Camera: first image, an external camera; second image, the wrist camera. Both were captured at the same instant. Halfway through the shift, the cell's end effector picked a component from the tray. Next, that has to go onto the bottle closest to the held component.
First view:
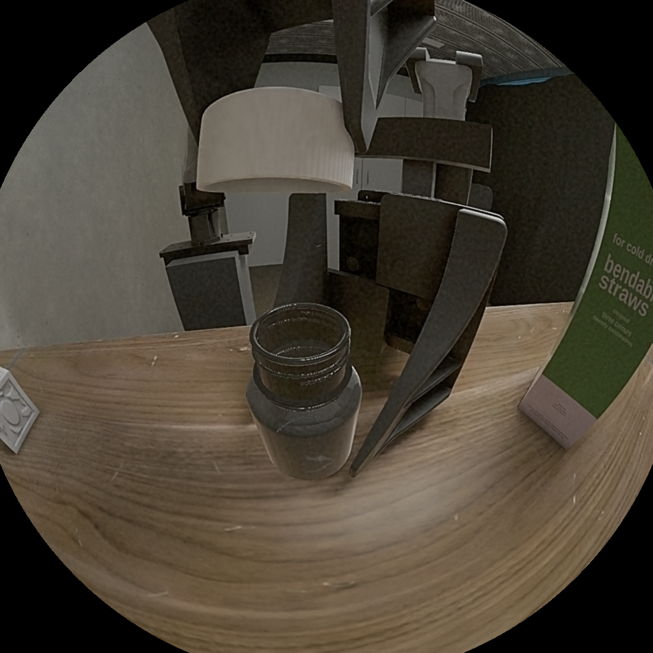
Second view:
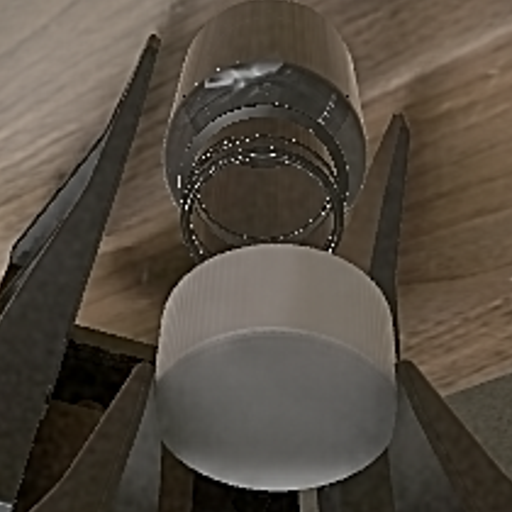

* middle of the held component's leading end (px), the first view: (274, 187)
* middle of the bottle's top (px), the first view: (299, 326)
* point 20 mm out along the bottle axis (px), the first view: (296, 268)
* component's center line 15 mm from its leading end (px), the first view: (278, 130)
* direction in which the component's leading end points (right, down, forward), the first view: [-0.07, 0.89, 0.44]
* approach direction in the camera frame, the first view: [-0.01, 0.82, 0.57]
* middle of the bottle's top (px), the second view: (261, 226)
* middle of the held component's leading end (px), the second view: (275, 332)
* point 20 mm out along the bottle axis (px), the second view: (259, 278)
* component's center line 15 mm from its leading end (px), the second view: (274, 402)
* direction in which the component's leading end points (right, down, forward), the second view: [0.07, -0.73, 0.68]
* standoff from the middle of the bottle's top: 43 mm
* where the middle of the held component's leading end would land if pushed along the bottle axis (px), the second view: (277, 207)
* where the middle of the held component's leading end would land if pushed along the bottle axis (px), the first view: (284, 332)
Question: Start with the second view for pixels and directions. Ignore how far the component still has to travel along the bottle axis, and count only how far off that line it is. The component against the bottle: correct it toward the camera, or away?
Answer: away
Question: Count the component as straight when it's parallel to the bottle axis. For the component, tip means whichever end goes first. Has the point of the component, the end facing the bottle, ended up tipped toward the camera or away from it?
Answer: Toward the camera
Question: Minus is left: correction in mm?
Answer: -3 mm
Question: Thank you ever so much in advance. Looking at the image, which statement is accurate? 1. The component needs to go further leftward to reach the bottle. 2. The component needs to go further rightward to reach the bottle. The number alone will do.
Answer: 1
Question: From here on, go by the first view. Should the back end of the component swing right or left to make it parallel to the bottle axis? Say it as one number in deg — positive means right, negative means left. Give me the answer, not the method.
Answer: -4
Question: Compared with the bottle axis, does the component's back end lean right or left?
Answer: right
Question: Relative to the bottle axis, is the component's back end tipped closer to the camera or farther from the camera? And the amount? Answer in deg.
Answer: farther, 8 deg
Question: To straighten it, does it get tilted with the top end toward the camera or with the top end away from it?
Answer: Top toward
